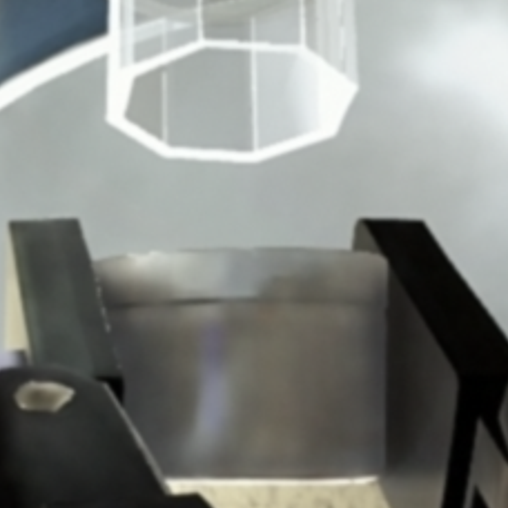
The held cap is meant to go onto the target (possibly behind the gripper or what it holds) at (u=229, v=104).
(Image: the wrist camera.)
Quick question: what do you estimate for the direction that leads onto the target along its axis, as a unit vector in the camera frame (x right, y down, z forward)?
[0.03, -0.93, 0.37]
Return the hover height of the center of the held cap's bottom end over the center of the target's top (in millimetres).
18.2 mm
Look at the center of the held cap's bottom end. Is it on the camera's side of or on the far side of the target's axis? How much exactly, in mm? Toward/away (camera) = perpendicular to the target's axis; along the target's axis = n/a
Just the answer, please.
Far side, 0.1 mm
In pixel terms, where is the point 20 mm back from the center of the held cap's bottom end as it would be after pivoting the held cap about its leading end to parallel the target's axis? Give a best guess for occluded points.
(230,456)
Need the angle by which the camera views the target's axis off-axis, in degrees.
61 degrees
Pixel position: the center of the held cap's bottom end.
(228,265)
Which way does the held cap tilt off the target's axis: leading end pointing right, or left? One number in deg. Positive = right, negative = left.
0
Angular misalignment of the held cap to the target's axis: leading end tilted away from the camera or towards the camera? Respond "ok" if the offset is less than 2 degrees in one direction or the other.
Towards
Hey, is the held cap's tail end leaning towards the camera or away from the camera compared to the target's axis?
Away
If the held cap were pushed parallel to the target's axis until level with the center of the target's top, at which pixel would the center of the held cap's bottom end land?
(226,105)
